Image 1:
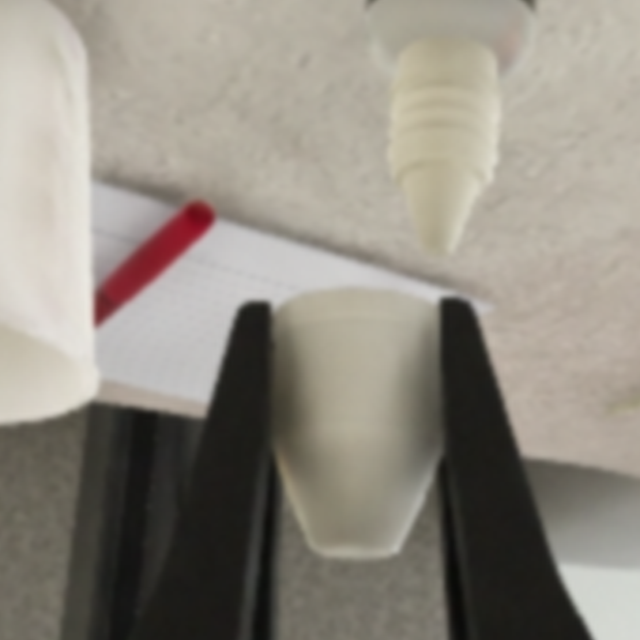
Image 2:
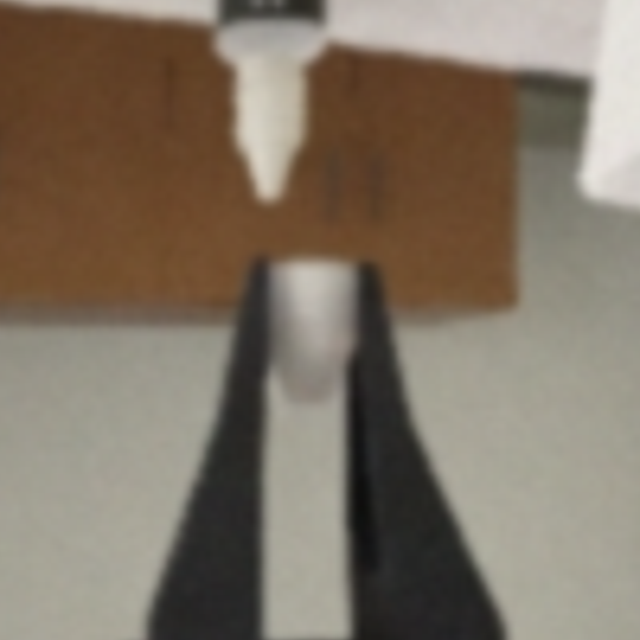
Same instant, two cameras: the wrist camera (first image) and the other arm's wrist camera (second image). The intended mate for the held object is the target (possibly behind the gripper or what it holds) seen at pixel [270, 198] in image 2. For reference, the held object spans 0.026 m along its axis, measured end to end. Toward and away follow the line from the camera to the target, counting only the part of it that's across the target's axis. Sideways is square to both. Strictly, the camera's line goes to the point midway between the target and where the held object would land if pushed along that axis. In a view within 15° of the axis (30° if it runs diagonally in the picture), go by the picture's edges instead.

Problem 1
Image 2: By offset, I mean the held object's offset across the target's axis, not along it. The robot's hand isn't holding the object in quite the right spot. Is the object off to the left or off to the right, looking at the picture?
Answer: It's off to the right.
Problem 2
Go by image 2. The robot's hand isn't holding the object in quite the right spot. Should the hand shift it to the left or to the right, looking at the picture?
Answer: It should shift it to the left.
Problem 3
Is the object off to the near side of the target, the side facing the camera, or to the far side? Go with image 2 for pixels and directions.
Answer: far
